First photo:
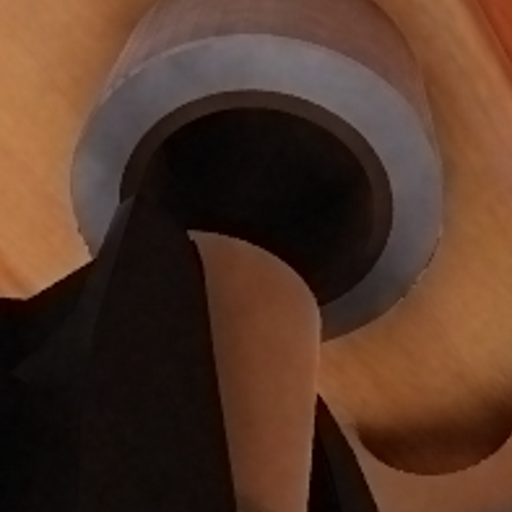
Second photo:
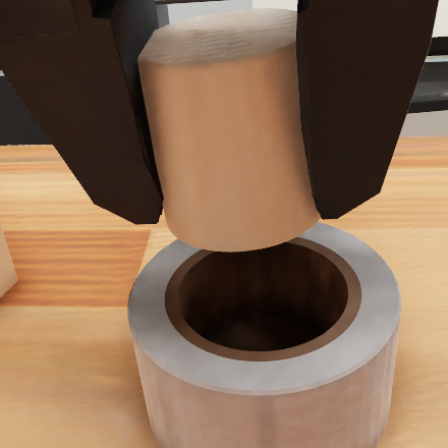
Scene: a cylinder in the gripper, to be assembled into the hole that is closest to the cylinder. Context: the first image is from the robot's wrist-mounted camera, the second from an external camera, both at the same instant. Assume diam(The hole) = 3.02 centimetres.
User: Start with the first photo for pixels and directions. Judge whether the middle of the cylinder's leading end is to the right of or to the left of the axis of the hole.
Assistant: Left

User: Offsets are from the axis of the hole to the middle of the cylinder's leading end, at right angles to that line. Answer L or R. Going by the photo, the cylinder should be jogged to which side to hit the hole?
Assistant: R
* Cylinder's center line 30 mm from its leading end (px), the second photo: (222, 37)
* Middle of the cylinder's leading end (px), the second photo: (246, 210)
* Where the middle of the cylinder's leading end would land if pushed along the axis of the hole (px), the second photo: (249, 262)

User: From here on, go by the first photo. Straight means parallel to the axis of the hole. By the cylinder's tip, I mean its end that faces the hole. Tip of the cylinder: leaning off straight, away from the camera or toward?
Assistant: Toward
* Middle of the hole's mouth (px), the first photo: (254, 214)
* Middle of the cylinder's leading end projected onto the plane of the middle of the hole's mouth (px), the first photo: (214, 255)
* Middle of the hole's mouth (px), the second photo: (261, 291)
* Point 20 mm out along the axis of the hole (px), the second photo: (257, 194)
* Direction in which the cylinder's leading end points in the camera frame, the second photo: [0.14, 0.81, 0.56]
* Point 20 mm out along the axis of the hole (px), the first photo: (239, 323)
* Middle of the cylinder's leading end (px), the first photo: (202, 315)

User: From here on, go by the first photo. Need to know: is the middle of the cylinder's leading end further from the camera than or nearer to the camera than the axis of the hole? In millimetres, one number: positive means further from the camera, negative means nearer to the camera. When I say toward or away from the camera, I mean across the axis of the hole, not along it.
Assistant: 8

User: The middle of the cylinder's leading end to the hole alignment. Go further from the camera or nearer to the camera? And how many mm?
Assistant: Nearer, 8 mm

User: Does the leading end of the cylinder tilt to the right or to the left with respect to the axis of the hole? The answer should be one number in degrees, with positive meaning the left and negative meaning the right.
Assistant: -0.8

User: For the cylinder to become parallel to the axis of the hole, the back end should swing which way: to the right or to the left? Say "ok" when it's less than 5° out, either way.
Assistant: ok
